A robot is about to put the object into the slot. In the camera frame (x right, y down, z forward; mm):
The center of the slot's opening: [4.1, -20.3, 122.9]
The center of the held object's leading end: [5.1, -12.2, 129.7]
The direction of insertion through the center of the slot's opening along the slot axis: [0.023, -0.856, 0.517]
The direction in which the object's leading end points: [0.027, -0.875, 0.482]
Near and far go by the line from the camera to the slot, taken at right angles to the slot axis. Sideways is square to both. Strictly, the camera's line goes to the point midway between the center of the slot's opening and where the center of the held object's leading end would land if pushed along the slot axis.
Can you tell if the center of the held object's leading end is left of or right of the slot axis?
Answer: Right
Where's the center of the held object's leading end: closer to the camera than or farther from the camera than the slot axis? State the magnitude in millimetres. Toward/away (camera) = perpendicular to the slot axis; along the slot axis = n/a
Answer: Farther, 10.0 mm
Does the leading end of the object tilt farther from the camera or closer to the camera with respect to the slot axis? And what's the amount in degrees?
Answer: Closer, 2 degrees
